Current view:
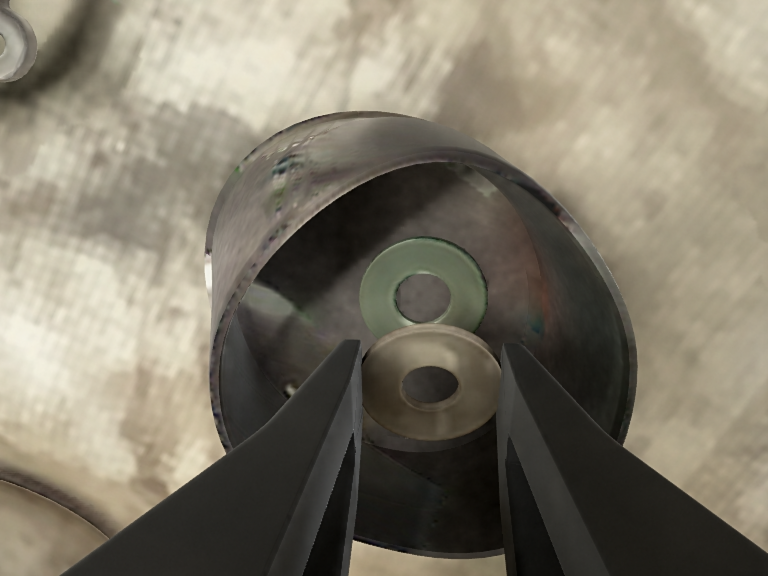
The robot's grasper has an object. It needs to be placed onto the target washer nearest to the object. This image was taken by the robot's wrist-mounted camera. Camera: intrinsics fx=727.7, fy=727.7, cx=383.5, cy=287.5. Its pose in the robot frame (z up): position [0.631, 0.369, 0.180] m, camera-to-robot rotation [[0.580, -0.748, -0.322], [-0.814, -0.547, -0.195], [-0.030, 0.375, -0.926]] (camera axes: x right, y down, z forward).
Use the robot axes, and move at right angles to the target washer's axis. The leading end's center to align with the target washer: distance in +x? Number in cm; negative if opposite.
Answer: -0.01
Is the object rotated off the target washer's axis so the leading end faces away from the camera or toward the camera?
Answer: toward
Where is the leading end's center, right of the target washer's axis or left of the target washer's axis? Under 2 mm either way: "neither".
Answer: neither
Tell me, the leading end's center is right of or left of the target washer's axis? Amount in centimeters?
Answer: 0.04 cm right
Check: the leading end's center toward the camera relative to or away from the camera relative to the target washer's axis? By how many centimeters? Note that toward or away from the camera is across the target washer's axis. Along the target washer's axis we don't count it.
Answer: 0.02 cm away
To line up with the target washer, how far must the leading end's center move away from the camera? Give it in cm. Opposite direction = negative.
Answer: -0.02
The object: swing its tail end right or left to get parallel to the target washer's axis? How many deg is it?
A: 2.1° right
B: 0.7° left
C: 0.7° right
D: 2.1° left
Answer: A
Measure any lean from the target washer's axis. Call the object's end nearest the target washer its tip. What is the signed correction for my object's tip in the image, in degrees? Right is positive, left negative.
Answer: -2.1°
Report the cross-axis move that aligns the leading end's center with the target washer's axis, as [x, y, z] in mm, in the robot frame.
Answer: [-0.1, 0.4, 0.0]
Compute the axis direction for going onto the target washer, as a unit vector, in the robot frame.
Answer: [0.00, 0.00, -1.00]
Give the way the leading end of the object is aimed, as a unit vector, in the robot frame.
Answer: [0.18, 0.10, -0.98]
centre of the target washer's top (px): (423,299)
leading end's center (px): (430,380)
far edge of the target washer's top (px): (426,357)
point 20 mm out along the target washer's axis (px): (425,343)
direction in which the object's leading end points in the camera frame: [0.05, -0.56, 0.83]
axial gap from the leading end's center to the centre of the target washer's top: 3.33 cm
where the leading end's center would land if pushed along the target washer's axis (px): (425,300)
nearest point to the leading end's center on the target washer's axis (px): (427,379)
